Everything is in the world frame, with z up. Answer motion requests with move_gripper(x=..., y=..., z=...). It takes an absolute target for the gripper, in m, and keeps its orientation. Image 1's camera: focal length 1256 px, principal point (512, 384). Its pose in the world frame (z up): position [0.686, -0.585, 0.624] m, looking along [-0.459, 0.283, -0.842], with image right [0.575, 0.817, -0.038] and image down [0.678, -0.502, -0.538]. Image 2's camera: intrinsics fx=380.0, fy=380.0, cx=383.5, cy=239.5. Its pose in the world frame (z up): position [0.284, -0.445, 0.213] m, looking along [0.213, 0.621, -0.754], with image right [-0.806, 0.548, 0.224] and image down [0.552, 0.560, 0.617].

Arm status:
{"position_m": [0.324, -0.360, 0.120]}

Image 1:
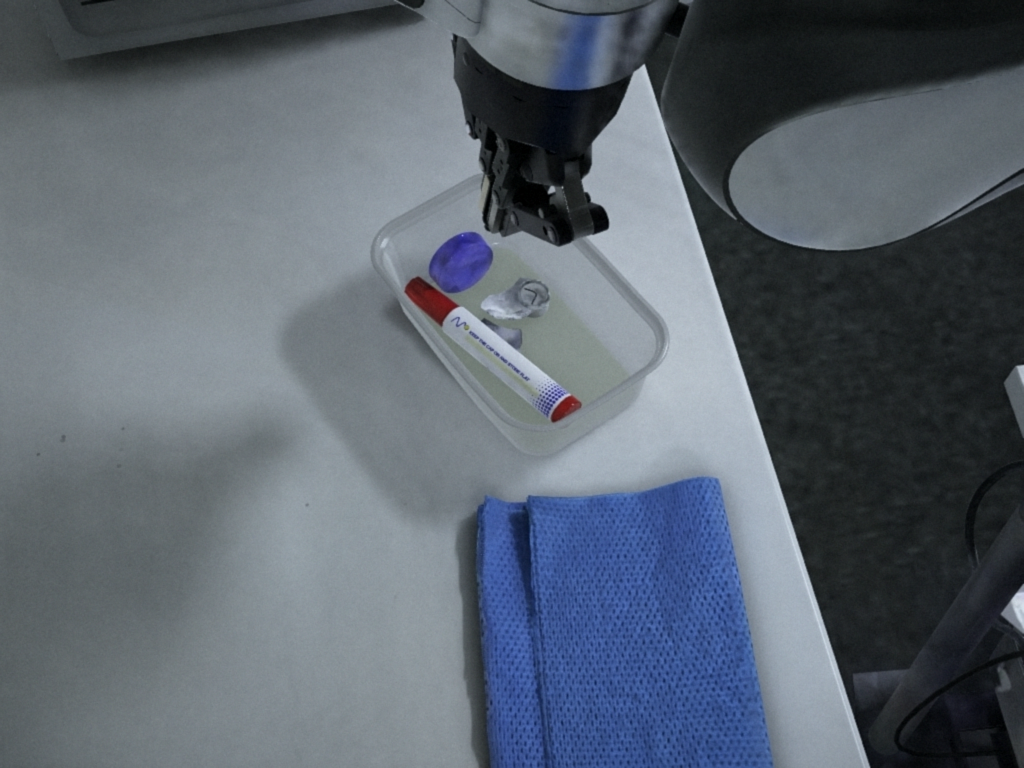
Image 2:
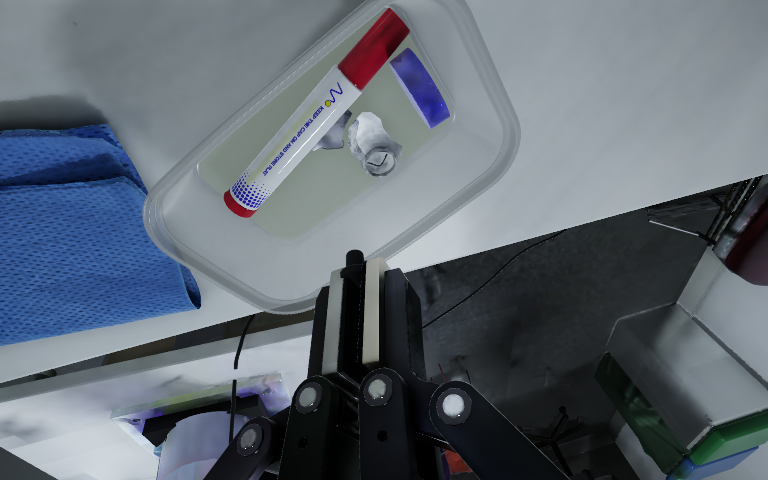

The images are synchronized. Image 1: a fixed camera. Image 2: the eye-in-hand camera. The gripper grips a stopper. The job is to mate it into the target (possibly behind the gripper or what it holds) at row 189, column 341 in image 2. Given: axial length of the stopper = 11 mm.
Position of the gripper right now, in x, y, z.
[0.324, -0.360, 0.120]

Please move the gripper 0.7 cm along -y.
move_gripper(x=0.324, y=-0.367, z=0.120)
